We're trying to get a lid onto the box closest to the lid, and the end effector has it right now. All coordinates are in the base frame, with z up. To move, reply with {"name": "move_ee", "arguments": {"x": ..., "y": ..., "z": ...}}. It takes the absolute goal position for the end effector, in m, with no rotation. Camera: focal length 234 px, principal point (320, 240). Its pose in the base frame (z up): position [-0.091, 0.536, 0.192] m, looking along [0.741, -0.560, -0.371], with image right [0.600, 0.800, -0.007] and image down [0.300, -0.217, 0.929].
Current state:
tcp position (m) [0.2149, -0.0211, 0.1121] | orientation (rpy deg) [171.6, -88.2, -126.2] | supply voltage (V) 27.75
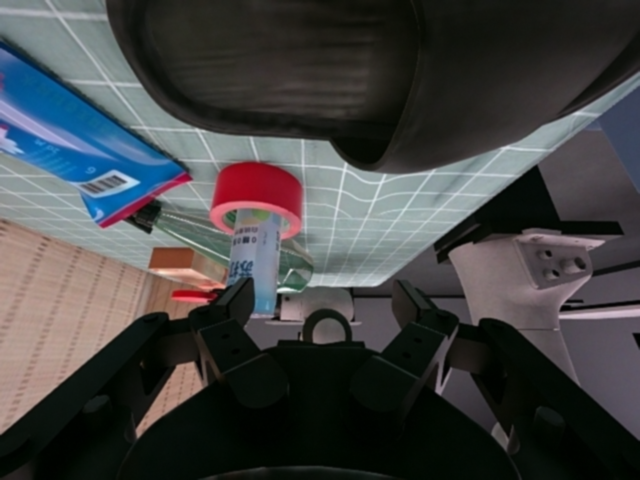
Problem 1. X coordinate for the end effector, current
0.2149
